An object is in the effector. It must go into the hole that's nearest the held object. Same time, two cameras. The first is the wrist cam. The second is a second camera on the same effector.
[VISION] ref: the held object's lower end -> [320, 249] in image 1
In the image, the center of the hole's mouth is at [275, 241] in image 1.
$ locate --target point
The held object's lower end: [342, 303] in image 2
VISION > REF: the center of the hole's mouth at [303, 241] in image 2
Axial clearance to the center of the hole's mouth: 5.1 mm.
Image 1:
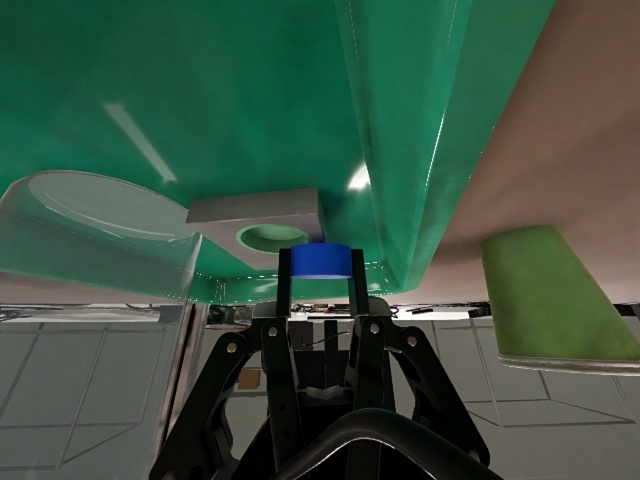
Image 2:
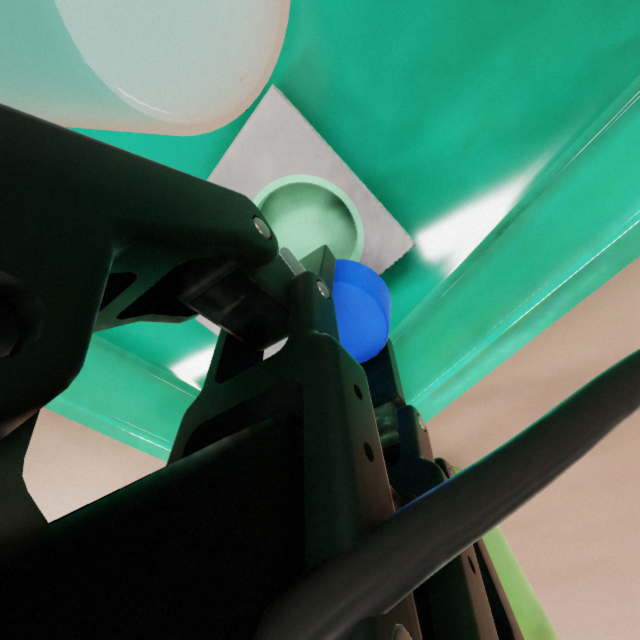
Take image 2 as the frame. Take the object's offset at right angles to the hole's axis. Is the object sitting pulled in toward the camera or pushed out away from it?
Pushed out away from the camera, 20.3 mm.
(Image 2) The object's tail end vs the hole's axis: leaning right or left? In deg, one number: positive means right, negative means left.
-7
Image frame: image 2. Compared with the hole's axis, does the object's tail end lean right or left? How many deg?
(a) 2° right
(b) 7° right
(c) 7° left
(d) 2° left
c
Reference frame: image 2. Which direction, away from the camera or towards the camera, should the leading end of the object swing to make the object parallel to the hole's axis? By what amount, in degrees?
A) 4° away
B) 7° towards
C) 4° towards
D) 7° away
D
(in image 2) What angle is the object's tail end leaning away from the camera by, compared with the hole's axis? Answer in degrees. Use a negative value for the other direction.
7
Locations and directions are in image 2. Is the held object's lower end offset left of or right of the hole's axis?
Right
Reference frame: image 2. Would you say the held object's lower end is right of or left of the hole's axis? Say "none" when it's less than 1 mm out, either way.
Right
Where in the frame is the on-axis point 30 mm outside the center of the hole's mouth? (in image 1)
[271, 289]
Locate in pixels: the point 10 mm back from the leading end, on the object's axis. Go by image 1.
[320, 265]
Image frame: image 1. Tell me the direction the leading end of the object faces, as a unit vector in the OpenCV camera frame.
[0.00, -0.97, 0.23]
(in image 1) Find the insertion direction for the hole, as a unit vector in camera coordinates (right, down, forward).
[-0.01, -0.91, 0.40]
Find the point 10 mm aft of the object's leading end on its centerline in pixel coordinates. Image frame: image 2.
[338, 317]
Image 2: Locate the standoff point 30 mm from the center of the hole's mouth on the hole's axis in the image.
[290, 267]
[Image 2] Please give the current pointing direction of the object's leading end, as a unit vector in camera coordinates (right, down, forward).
[0.22, -0.56, 0.80]
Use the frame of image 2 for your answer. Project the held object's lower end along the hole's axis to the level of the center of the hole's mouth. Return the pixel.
[342, 298]
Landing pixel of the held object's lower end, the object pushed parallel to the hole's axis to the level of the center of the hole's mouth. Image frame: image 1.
[320, 242]
